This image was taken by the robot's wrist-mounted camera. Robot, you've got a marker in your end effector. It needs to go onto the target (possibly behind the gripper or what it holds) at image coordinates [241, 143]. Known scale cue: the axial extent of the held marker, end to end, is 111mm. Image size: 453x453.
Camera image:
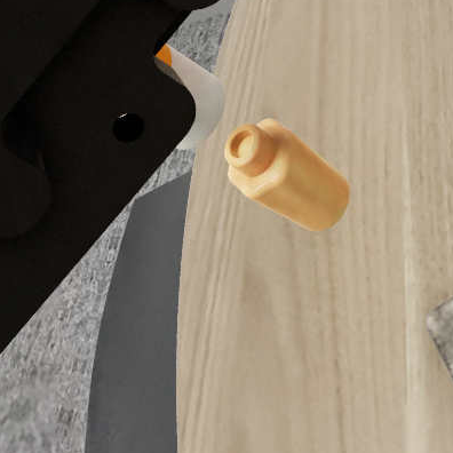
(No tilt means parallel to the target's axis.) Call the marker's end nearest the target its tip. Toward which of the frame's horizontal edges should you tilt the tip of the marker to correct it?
Toward the bottom edge

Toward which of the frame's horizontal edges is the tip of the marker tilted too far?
Toward the top edge

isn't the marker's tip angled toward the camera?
no

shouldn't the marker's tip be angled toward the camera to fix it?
yes

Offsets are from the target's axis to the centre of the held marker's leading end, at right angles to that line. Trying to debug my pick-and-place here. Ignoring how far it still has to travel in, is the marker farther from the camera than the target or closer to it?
Closer
